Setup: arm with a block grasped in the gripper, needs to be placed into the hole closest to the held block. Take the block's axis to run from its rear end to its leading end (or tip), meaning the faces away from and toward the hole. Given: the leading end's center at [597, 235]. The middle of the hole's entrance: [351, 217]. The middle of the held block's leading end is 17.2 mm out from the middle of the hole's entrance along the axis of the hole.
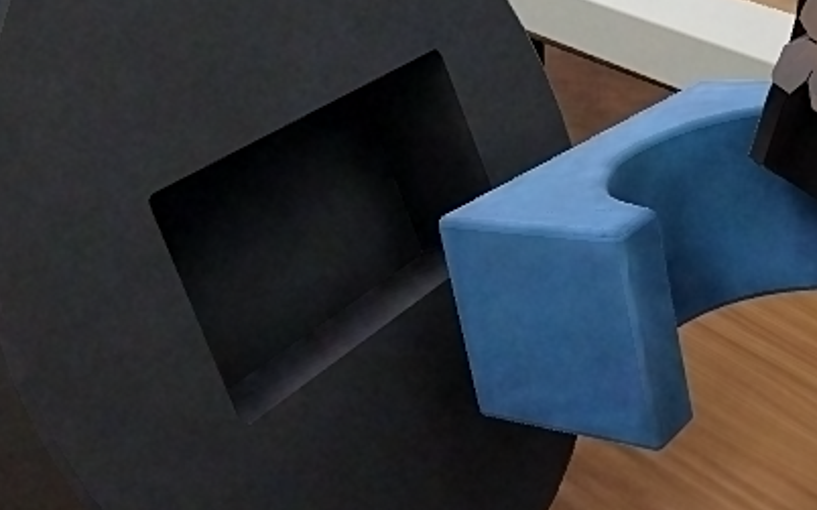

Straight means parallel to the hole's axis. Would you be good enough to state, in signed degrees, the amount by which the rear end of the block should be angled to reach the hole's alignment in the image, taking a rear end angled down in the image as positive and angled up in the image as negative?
-11.9°
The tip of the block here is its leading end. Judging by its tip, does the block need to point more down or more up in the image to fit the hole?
down
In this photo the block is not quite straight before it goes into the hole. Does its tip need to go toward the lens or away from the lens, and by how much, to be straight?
Toward the lens, 7.7°
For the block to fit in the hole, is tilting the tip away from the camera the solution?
No
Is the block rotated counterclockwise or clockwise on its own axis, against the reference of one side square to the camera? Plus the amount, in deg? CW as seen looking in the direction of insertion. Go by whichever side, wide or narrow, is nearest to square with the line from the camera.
Counterclockwise, 24.2°
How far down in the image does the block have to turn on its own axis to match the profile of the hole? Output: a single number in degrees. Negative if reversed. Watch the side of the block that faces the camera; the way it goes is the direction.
1.6
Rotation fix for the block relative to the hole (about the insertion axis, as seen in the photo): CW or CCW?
CCW
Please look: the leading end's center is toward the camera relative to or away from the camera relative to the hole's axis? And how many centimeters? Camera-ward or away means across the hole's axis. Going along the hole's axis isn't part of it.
Away, 3.3 cm
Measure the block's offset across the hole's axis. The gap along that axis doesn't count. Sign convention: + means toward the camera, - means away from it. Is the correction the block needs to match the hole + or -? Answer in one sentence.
The correction is +.
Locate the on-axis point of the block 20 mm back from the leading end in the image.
[705, 242]
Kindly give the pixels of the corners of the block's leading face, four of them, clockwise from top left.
[426, 222], [699, 79], [733, 245], [478, 417]
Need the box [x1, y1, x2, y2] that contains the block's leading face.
[426, 79, 733, 417]
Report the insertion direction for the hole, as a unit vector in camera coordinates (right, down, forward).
[-0.75, 0.19, 0.63]
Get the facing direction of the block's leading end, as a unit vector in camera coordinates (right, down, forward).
[-0.70, -0.03, 0.72]
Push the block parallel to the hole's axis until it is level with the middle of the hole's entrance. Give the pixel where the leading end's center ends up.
[509, 254]
